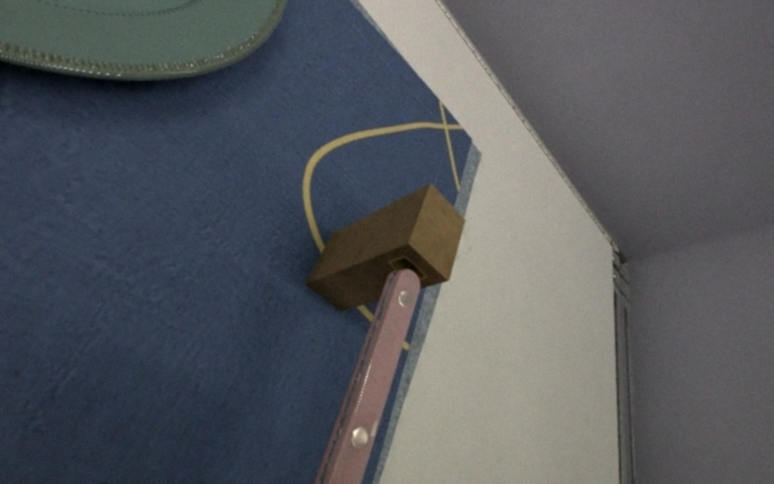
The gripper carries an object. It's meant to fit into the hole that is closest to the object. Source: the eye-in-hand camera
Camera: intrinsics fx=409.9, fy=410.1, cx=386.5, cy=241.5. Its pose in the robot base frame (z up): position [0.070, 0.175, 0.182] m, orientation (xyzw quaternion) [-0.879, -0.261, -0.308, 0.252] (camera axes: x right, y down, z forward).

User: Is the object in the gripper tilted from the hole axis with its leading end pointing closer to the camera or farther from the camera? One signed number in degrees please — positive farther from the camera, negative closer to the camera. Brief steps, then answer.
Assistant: If it were straight, the object would be seen about 56° from end-on
It's seen about 65° from end-on
Its rear end leans 65 - 56 = 9° farther from the camera, so its leading end points closer to the camera
Answer: -9

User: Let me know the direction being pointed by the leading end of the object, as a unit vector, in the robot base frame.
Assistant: [-0.10, 0.99, 0.11]

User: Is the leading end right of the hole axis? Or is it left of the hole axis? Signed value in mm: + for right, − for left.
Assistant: 0.2

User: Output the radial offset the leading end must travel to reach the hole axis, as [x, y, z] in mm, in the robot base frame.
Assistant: [2.6, 0.0, -4.0]

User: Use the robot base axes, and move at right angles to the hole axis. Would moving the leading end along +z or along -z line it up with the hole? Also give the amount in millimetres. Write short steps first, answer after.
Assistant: Move right ≈ -0.2 mm, along [0.81, 0.00, 0.59]
Move farther from the camera ≈ 4.8 mm, along [0.59, 0.00, -0.81]
z: -0.2 × 0.59 + 4.8 × -0.81 = -4.0 mm
Answer: 4.0 mm -z

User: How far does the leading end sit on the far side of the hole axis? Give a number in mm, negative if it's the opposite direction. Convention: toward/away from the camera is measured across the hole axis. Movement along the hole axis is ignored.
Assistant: -4.8

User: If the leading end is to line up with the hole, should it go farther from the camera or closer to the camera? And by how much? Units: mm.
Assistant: 4.8 mm farther

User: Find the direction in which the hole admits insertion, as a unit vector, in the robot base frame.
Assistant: [0.00, 1.00, 0.00]
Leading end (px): [407, 272]
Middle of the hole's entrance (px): [407, 269]
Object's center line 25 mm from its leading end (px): [386, 334]
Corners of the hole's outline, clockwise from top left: [389, 263], [405, 257], [425, 276], [410, 280]
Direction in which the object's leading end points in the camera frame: [0.31, -0.82, 0.48]
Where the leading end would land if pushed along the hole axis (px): [410, 263]
